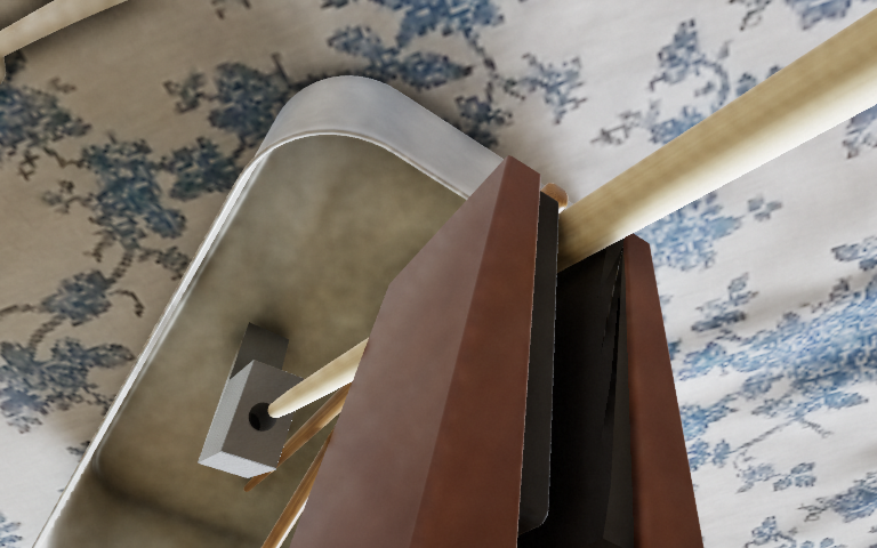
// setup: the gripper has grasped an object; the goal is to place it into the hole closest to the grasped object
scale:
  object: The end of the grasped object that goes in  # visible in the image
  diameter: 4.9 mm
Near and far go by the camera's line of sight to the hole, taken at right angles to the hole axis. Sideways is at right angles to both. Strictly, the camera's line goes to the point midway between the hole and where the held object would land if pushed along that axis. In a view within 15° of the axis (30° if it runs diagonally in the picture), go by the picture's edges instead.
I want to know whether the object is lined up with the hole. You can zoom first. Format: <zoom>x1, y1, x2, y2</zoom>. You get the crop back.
<zoom>210, 330, 340, 460</zoom>
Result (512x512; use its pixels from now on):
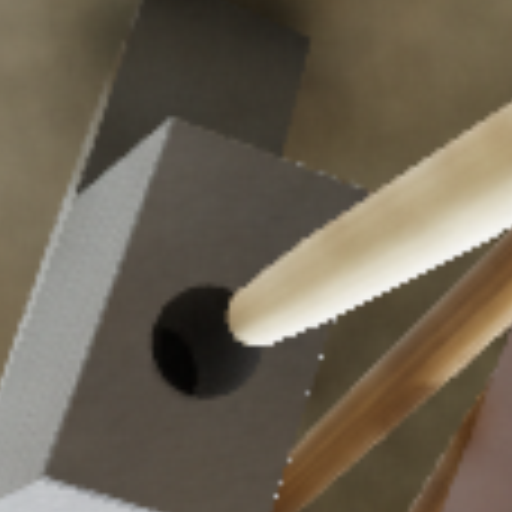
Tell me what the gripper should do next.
Move the object 3.2 mm to the far side. Then slide it straight in.
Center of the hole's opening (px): [207, 341]
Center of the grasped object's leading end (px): [253, 318]
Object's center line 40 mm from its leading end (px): [461, 195]
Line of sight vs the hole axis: 17 degrees
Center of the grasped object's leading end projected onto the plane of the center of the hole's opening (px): [169, 364]
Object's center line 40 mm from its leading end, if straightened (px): [475, 196]
